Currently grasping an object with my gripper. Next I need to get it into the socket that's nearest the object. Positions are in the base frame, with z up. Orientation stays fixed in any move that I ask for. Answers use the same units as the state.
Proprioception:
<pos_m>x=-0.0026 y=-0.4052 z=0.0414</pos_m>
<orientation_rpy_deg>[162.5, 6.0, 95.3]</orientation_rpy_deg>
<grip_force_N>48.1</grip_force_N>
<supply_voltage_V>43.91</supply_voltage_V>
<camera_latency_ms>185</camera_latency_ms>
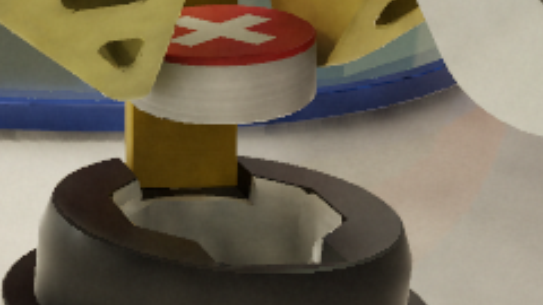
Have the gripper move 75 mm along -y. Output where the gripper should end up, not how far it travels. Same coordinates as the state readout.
x=-0.0026 y=-0.4802 z=0.0414
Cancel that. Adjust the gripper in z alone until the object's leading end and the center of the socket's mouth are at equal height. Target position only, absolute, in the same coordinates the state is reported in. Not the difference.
x=-0.0026 y=-0.4052 z=0.0285
